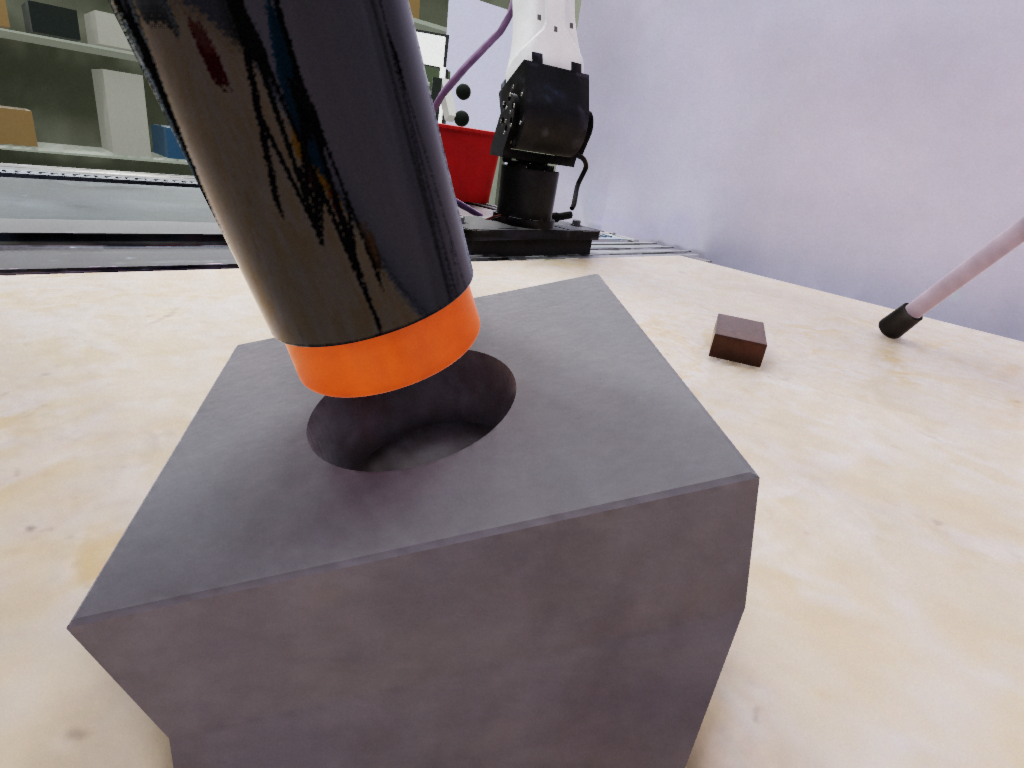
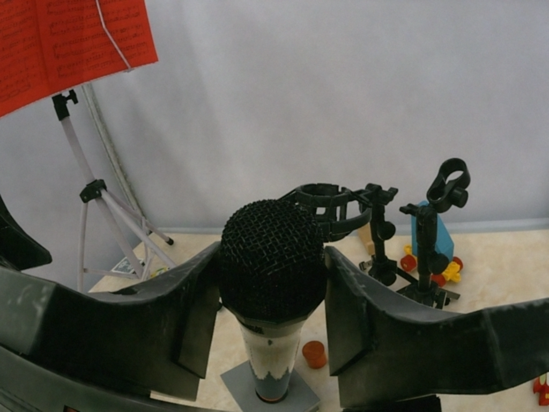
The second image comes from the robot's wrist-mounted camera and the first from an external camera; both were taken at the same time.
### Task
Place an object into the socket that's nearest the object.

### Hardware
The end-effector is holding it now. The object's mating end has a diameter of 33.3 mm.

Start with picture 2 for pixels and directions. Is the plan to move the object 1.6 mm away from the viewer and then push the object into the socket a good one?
No. Swing the object's tail end 3° away from the viewer, pivoting on its leading end. Then make that move, and push it straight in.
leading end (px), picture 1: (392, 348)
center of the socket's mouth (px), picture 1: (412, 400)
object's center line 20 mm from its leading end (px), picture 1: (352, 234)
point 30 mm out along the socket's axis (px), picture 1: (363, 235)
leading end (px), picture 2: (271, 387)
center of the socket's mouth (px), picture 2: (272, 388)
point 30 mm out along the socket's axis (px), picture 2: (271, 380)
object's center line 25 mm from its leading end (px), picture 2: (271, 381)
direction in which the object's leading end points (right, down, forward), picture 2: [-0.01, 0.77, 0.64]
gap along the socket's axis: 10.0 mm
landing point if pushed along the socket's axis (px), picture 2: (271, 389)
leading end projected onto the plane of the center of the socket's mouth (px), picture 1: (407, 397)
